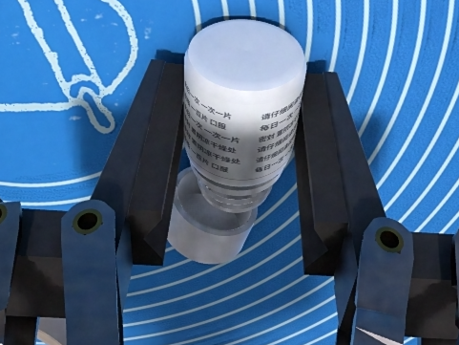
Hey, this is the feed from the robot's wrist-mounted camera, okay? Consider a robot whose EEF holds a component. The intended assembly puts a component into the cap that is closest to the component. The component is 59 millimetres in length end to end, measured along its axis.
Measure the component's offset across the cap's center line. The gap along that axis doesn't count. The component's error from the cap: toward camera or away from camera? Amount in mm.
Away from camera, 3.2 mm.
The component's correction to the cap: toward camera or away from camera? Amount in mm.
Toward camera, 3.2 mm.
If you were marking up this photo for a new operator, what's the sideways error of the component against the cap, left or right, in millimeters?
Right, 4.2 mm
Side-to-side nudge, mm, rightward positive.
-4.2 mm
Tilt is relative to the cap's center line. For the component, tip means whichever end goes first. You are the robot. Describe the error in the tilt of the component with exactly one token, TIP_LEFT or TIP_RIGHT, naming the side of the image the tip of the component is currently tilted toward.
TIP_RIGHT
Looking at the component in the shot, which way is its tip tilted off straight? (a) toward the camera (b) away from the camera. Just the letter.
b
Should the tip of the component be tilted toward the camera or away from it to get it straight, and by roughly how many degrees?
Toward the camera, 13°
